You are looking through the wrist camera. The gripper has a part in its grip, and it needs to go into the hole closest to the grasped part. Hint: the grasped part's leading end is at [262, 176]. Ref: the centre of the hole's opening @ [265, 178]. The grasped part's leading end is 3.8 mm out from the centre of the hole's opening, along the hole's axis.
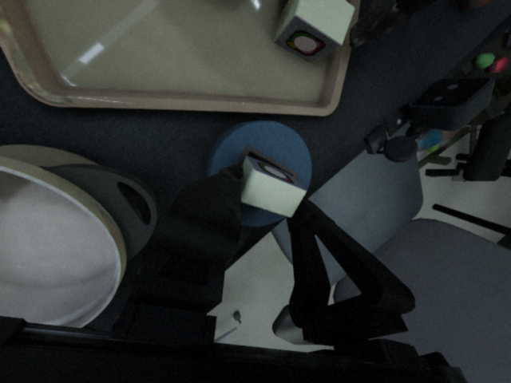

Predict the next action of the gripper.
Tilt the part's tail end 9° right and 3° up in the image, pivoting on its leading end. Roll it 5° clockwise, as seen from its tail end. Move the part 0.33 cm right and 0.28 cm down in the image. Then slide it straight in.

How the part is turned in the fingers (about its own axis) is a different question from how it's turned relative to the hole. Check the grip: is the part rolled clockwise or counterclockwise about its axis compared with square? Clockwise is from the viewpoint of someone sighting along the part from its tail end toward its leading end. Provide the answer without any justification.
counterclockwise
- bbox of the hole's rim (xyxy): [233, 150, 293, 202]
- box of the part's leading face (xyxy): [235, 155, 289, 196]
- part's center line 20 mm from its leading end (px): [268, 186]
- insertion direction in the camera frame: [-0.30, -0.33, 0.89]
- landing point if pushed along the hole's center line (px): [261, 175]
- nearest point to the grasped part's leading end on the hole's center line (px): [266, 180]
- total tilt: 9°
